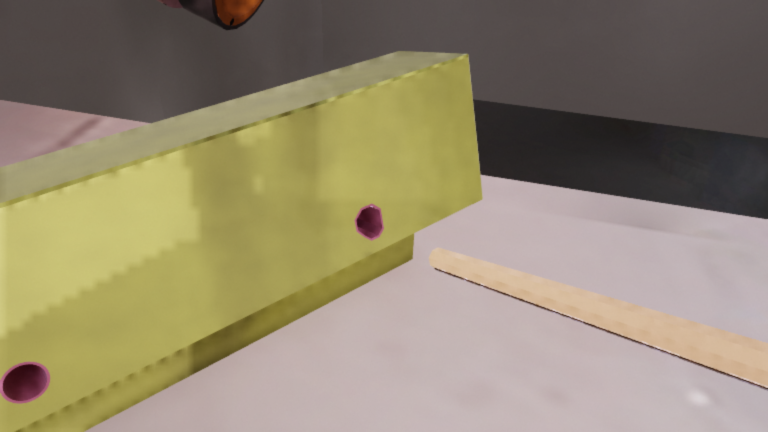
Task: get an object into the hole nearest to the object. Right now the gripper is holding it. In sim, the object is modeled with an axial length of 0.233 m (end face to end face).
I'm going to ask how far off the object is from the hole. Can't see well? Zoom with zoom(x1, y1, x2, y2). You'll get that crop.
zoom(320, 160, 530, 370)
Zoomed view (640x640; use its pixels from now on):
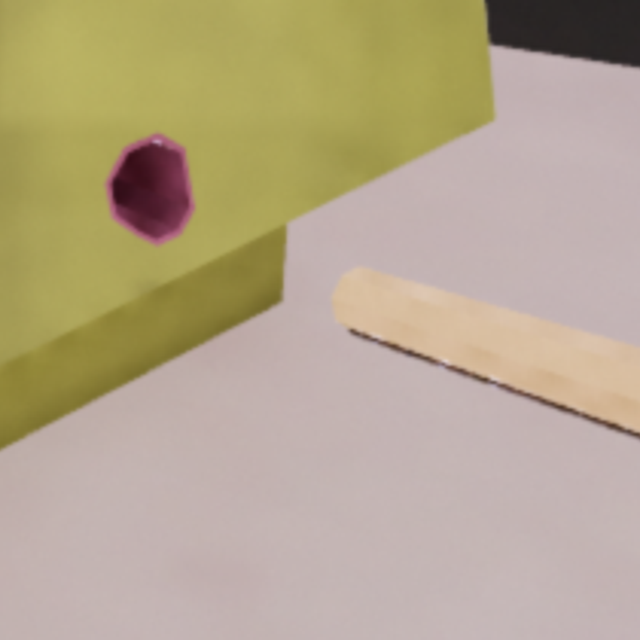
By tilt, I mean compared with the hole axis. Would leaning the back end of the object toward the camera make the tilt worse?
Yes
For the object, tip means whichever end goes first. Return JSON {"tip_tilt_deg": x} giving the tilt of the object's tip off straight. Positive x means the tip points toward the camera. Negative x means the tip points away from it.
{"tip_tilt_deg": -3}
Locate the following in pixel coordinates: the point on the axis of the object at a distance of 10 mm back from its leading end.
[452, 336]
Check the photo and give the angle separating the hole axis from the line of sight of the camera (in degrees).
39
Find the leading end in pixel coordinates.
[355, 304]
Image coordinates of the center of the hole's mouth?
[150, 193]
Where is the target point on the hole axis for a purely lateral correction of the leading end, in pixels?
[322, 262]
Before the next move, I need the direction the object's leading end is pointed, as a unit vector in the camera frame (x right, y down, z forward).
[-0.59, -0.16, 0.79]
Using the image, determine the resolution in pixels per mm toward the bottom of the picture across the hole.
12.8
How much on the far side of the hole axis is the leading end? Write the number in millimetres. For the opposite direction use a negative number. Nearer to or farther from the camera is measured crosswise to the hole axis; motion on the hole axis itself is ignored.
5
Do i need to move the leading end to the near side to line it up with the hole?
yes
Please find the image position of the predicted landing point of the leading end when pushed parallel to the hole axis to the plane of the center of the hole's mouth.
[183, 231]
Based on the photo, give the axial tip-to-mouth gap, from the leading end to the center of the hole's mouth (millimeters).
20
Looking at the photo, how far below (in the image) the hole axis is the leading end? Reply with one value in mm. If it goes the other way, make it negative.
2
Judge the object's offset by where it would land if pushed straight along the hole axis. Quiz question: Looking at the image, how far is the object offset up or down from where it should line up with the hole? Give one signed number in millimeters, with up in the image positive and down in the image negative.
-2 mm
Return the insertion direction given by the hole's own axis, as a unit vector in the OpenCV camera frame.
[-0.61, -0.23, 0.76]
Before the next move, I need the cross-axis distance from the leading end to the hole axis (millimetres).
5
